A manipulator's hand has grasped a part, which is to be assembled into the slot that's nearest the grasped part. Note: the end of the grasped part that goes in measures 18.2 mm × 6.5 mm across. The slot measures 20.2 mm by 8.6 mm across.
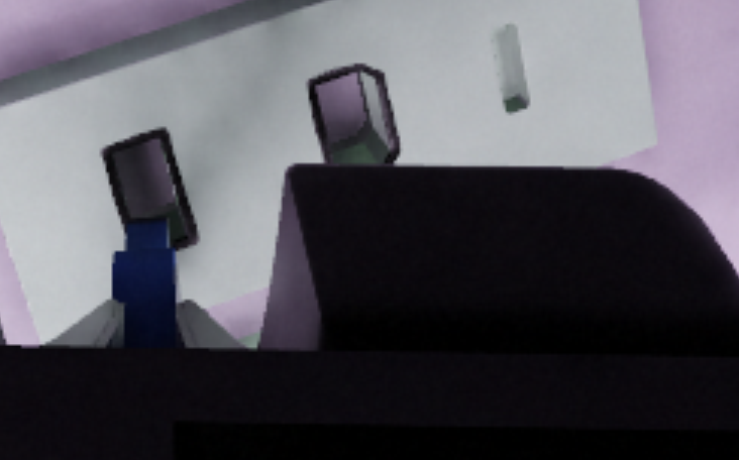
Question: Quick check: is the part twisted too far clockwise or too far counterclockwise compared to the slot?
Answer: clockwise
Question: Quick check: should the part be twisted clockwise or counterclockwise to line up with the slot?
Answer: counterclockwise
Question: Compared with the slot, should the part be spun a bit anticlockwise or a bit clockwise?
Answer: anticlockwise
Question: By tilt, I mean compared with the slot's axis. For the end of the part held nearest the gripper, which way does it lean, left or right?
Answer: left
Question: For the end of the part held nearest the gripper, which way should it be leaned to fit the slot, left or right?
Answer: right
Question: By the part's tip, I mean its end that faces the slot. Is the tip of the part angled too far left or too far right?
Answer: Too far right
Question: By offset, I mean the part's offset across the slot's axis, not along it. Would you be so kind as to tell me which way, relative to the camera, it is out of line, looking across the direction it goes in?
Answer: Away from the camera
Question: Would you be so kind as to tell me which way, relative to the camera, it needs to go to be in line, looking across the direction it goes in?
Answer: Toward the camera
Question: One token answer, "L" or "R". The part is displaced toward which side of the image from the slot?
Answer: L
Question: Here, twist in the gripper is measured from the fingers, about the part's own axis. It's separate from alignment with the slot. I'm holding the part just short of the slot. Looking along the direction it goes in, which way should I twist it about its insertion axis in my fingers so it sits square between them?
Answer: Clockwise
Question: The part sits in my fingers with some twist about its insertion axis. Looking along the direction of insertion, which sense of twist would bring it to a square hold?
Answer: Clockwise
